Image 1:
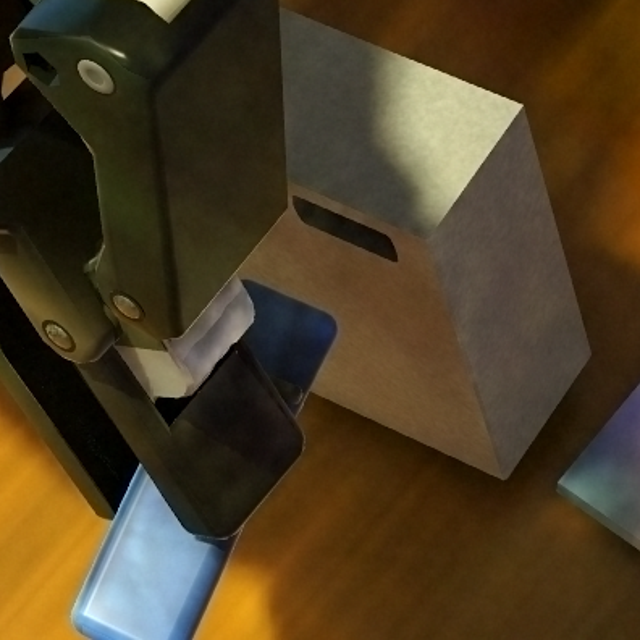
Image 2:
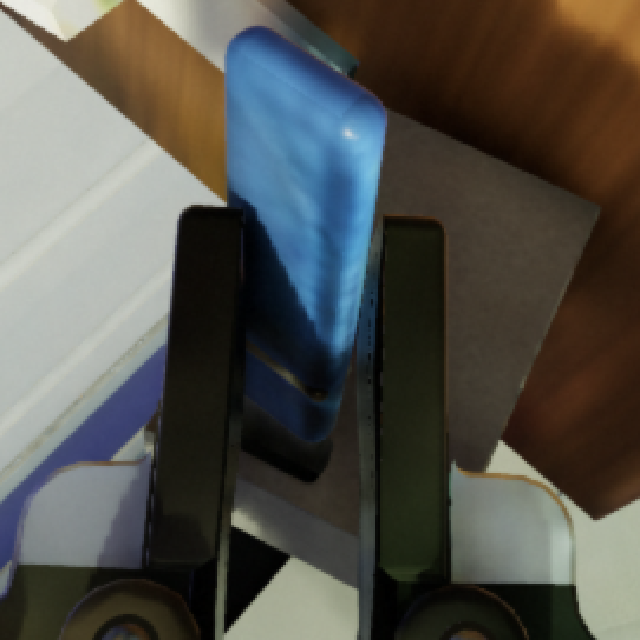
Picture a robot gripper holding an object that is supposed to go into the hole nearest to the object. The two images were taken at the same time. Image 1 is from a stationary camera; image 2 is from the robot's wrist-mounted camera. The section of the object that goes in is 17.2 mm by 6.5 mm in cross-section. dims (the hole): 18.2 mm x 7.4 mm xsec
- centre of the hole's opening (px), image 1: (344, 228)
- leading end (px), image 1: (290, 298)
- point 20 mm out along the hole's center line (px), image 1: (269, 332)
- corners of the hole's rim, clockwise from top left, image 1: (288, 192), (391, 236), (400, 265), (298, 220)
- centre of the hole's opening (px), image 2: (269, 436)
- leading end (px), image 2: (278, 403)
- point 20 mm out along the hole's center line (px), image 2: (277, 383)
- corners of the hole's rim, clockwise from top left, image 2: (225, 385), (338, 442), (315, 487), (199, 429)
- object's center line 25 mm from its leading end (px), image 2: (290, 288)
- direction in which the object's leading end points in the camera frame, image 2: [-0.10, 0.61, 0.79]
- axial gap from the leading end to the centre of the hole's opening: 0.0136 m
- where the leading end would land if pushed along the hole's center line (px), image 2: (272, 437)
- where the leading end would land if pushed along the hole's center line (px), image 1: (341, 227)

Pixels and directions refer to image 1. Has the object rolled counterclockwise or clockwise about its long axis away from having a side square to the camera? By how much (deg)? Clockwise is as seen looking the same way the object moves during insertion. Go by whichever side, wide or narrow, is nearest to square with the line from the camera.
12 deg counterclockwise

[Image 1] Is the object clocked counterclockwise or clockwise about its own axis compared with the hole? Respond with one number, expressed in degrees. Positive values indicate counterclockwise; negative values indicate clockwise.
-15

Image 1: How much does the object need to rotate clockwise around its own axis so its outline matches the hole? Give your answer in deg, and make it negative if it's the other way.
-15

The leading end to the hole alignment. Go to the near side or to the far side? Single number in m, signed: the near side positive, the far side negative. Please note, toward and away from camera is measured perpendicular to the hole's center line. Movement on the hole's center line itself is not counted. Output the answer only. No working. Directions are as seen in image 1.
0.0002

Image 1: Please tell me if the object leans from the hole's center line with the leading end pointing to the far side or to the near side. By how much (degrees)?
5 deg to the near side

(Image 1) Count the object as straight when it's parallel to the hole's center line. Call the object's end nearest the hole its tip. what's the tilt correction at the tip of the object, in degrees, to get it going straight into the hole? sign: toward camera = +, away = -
-5°
